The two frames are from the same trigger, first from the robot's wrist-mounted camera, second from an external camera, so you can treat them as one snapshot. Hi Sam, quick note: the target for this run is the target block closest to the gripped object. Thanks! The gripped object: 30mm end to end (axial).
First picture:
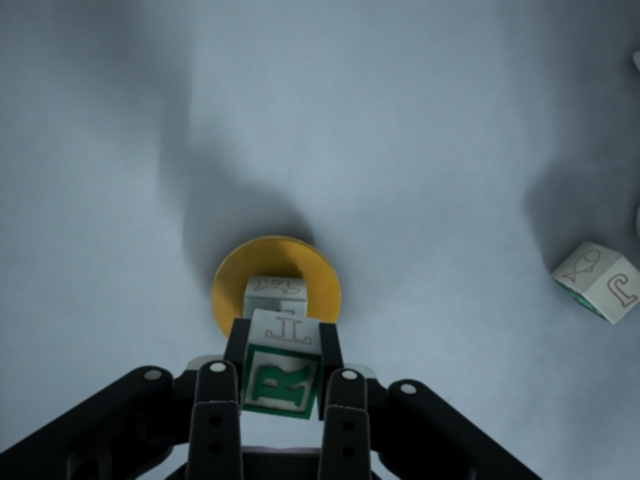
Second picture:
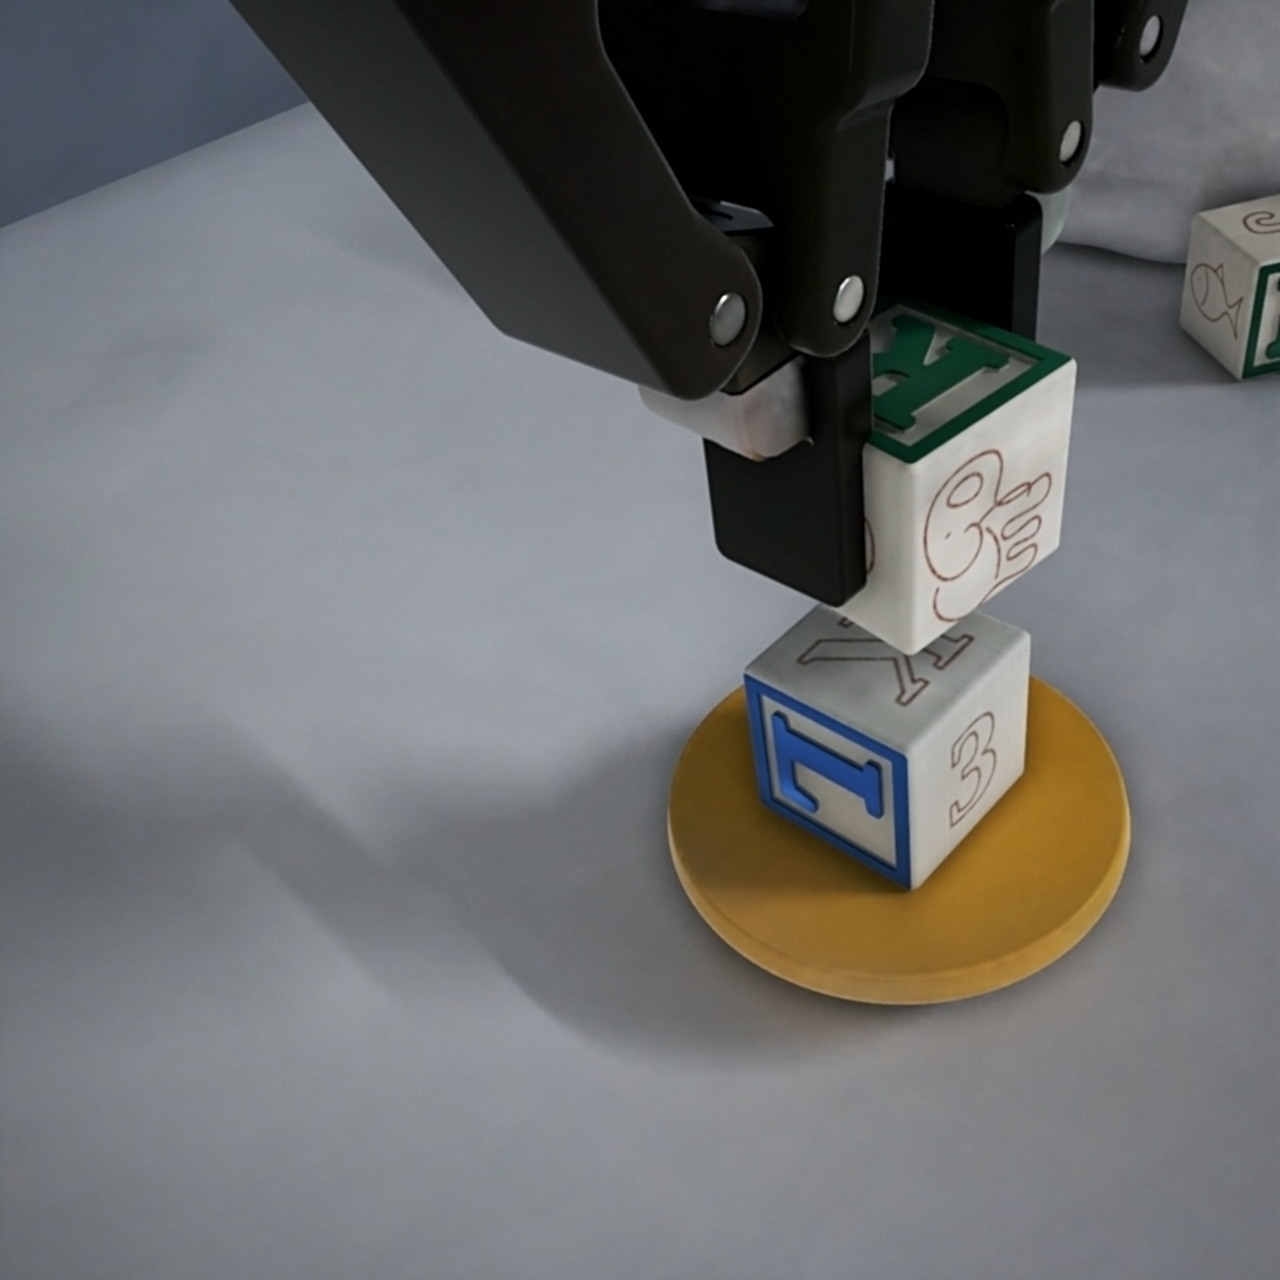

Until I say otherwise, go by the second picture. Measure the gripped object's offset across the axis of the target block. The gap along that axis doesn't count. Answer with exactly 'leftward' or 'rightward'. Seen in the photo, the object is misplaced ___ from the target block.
rightward
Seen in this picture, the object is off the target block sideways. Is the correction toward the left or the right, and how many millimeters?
Toward the left, 3 mm
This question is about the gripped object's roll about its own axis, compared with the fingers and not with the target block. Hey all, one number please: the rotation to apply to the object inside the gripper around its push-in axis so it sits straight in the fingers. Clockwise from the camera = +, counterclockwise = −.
-7°
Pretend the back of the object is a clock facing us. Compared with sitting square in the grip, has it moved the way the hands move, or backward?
It has moved the way the hands move, 7°.
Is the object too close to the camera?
No.
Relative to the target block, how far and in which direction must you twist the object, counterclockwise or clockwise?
Twist it 7° counterclockwise.
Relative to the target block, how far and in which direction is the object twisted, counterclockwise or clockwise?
It's twisted 7° clockwise.
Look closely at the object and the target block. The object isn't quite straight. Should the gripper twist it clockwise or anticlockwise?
anticlockwise
